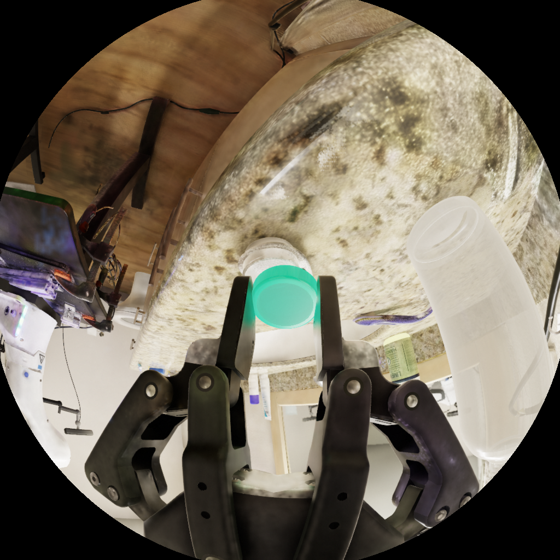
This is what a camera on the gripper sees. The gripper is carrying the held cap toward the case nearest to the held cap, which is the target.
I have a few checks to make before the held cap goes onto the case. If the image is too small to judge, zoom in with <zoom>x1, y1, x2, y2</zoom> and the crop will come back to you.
<zoom>200, 210, 360, 370</zoom>
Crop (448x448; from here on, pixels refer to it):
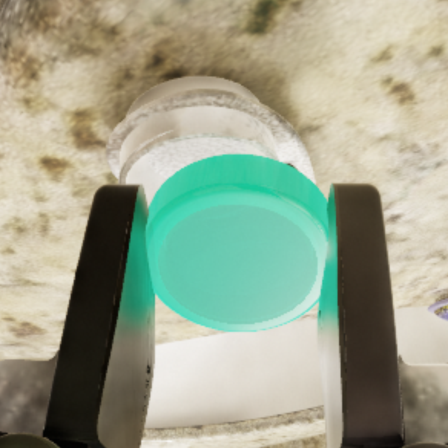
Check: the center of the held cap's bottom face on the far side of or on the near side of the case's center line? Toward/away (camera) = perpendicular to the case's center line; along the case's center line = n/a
Far side
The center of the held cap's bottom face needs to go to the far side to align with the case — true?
No
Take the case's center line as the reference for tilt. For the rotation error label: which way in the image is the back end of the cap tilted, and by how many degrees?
Left, 8°
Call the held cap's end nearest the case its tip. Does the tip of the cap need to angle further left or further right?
Further left
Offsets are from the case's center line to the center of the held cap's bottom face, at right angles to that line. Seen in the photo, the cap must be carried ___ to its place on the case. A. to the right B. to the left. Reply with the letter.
B
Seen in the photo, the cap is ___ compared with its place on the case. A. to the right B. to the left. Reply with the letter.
A
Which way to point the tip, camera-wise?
Toward the camera.
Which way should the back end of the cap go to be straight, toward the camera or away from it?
Away from the camera, by 26°.
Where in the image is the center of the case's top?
(200, 182)
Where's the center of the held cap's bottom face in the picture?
(239, 235)
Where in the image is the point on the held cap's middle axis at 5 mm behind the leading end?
(238, 254)
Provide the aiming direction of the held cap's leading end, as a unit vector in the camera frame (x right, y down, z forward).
[0.06, -0.56, 0.83]
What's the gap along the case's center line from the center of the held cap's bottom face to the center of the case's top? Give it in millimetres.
10.2 mm
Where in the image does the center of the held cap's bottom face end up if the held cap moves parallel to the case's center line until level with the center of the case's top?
(232, 182)
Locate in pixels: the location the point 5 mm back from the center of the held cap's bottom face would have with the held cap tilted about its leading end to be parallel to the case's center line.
(243, 262)
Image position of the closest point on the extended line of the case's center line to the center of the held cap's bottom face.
(205, 235)
